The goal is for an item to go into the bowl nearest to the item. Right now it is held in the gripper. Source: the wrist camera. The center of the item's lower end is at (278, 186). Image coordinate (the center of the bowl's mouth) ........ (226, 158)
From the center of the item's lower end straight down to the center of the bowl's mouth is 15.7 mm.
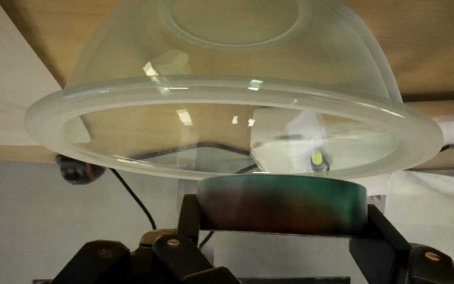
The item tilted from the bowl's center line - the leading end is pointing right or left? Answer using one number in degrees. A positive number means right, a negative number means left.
0
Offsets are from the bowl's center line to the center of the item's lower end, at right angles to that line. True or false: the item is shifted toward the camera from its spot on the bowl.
True
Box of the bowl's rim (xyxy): [48, 103, 415, 182]
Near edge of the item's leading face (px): (286, 173)
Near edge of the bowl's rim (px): (212, 104)
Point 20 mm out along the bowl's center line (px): (224, 200)
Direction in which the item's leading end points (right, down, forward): [0.06, -0.98, 0.20]
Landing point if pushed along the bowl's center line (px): (279, 148)
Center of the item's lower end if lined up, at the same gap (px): (225, 191)
